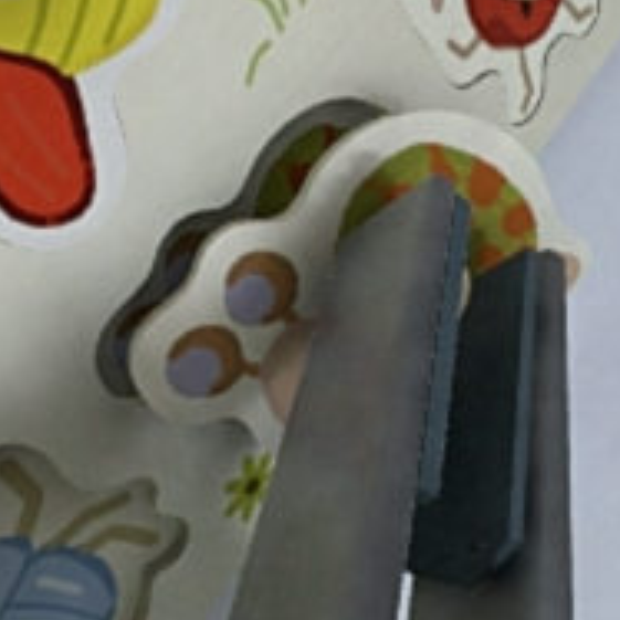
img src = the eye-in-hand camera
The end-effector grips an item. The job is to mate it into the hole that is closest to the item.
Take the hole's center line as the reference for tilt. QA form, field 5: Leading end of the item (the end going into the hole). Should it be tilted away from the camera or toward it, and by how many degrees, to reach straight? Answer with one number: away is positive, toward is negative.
-24°
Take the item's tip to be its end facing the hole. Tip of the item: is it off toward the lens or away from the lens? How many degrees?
Away from the lens, 24°
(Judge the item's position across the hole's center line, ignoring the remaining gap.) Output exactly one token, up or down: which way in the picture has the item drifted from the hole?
up
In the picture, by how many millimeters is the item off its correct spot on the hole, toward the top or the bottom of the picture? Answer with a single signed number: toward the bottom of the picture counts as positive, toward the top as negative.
-1.2 mm
